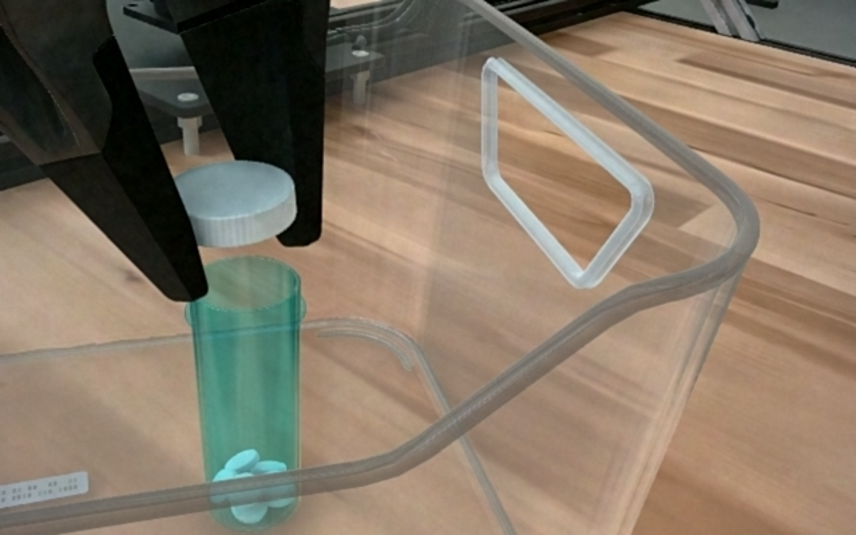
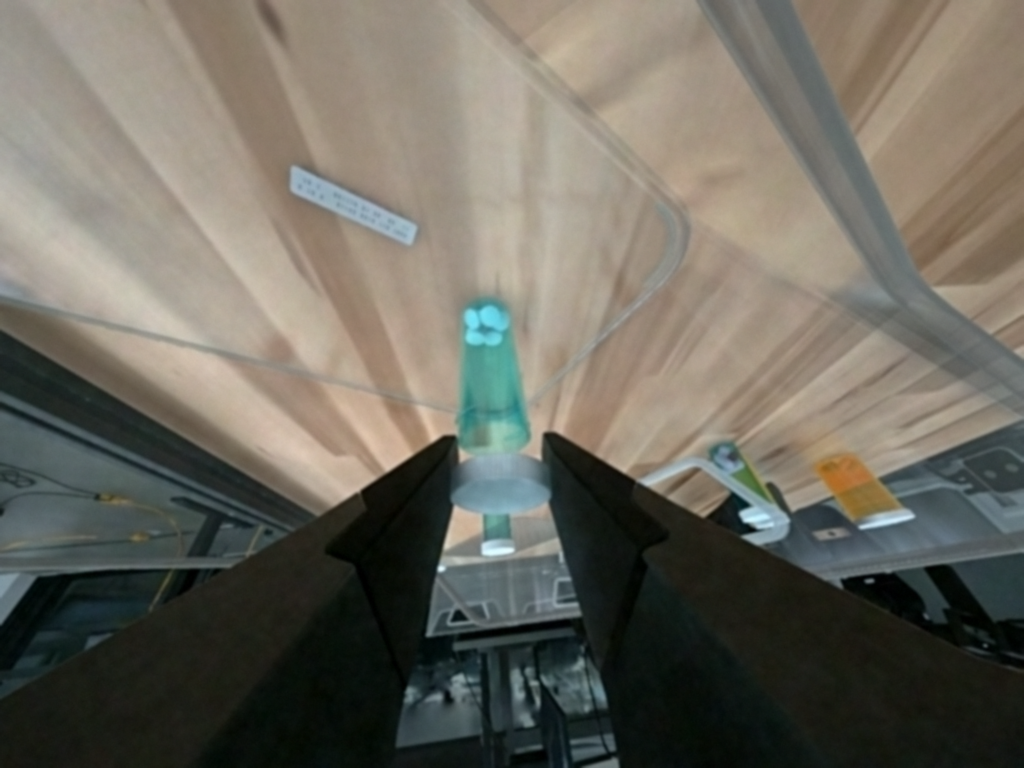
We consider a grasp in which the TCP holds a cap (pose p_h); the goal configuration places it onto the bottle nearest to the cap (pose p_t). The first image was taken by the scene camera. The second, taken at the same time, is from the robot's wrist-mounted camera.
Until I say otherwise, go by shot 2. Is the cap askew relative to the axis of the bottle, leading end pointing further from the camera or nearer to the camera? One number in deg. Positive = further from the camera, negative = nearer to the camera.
1.6

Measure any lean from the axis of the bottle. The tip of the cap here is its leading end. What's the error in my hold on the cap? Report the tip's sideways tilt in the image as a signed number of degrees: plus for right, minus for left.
3.3°

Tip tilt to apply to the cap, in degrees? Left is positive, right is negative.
+3.3°

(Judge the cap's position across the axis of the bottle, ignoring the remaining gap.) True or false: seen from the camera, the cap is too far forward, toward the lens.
True

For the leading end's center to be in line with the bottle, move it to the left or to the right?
Left

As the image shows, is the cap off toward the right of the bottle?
Yes
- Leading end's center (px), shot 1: [230, 216]
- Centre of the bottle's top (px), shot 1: [245, 281]
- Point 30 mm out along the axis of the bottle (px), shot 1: [239, 145]
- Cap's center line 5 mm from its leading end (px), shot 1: [228, 194]
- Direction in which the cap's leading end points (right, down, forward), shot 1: [-0.01, 0.86, 0.52]
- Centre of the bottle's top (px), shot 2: [494, 441]
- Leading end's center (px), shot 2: [500, 474]
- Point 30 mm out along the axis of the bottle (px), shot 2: [502, 548]
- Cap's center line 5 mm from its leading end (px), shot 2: [501, 492]
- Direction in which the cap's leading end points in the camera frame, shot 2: [-0.04, -0.76, 0.65]
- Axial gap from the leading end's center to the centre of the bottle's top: 12.9 mm
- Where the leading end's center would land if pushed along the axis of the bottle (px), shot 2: [497, 433]
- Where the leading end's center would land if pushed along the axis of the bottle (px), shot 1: [233, 271]

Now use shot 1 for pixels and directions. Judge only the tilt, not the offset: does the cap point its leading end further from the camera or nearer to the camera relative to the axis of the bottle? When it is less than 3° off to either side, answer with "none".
none
